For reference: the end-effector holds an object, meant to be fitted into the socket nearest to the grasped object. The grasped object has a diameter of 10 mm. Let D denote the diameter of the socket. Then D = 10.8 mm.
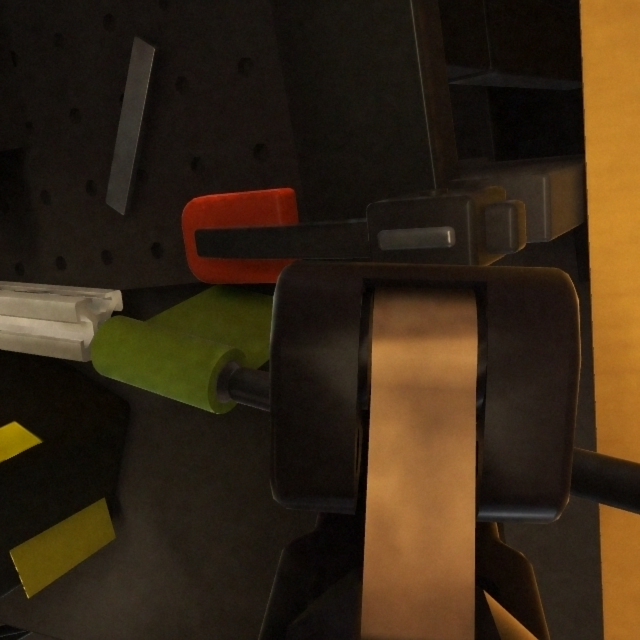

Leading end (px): (234, 382)
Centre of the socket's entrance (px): (228, 381)
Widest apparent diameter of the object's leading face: 33 px
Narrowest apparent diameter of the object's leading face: 20 px
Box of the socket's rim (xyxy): [216, 362, 240, 400]
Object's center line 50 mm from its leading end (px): (395, 424)
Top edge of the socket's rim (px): (234, 362)
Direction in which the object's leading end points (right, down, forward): [-0.83, -0.16, 0.53]
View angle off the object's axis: 53°
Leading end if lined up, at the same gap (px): (230, 381)
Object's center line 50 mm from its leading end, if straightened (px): (399, 433)
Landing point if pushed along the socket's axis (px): (232, 382)
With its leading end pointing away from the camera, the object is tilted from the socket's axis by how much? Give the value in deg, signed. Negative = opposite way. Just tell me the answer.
5
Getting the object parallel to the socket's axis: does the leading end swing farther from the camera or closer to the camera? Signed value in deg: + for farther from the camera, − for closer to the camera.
-5
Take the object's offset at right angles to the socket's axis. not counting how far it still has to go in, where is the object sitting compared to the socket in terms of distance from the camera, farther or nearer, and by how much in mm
farther, 2 mm
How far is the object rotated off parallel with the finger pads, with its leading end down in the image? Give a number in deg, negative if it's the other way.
1
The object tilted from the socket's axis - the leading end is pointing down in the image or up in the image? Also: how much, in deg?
Down, 2°
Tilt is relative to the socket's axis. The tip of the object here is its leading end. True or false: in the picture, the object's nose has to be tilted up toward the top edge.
True
